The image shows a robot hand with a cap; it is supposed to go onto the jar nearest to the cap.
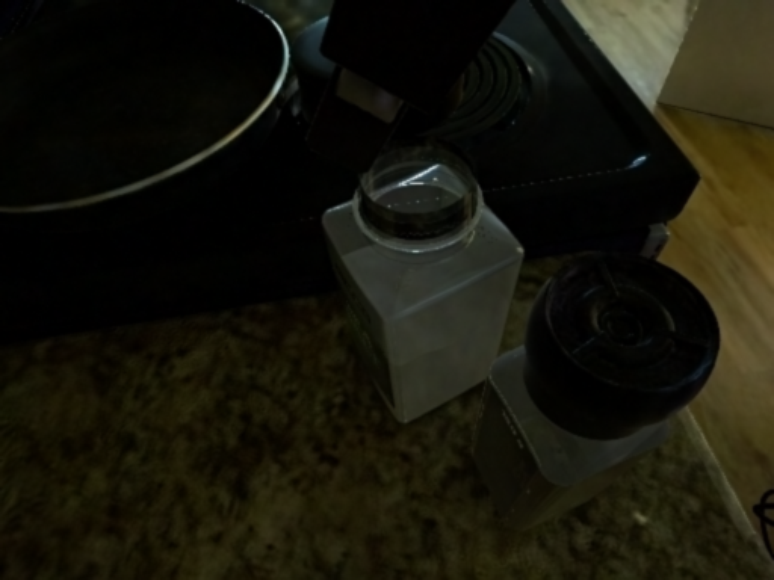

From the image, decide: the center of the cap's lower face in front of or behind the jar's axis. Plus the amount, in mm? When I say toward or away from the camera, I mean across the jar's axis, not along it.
1.8 mm in front

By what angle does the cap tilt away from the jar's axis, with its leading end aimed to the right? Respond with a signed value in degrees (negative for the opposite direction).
1

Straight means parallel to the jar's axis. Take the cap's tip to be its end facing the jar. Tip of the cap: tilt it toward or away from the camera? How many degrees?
Away, 4°

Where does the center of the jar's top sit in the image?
(416, 172)

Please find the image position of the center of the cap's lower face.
(381, 97)

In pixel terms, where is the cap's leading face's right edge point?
(462, 89)

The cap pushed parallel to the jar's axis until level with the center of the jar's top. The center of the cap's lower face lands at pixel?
(388, 176)

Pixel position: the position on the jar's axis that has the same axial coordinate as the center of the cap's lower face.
(414, 91)
